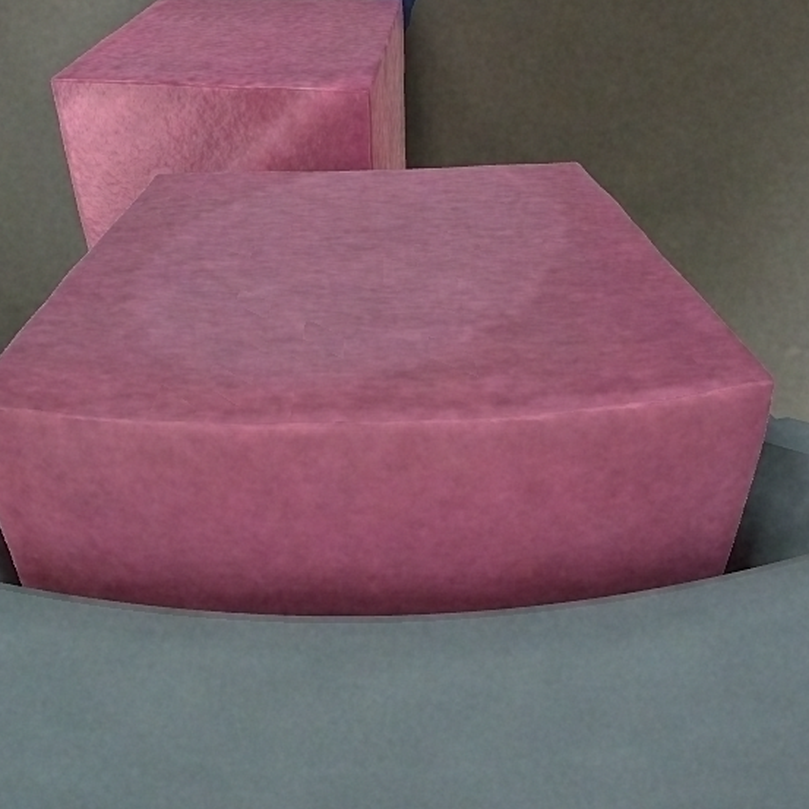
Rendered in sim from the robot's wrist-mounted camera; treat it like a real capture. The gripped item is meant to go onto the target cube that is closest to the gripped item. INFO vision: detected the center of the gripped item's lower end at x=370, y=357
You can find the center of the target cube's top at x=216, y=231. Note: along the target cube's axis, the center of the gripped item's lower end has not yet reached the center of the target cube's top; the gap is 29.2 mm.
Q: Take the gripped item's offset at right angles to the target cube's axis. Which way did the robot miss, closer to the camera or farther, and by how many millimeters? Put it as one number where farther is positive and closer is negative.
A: -11.1 mm

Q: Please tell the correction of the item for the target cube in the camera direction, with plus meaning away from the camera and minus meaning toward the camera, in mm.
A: +11.1 mm

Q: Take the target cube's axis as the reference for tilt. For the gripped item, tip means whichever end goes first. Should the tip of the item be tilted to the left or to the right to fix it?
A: The tip should be tilted to the right.

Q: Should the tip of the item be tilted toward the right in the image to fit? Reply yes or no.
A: yes

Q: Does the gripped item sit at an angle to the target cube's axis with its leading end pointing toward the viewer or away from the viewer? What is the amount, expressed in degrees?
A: away, 14 degrees

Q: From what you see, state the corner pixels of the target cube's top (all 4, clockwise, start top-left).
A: x=47, y=78, x=372, y=88, x=380, y=364, x=106, y=332

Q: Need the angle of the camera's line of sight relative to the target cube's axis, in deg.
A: 39 degrees

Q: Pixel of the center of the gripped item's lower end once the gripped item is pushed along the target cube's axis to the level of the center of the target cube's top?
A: x=393, y=247
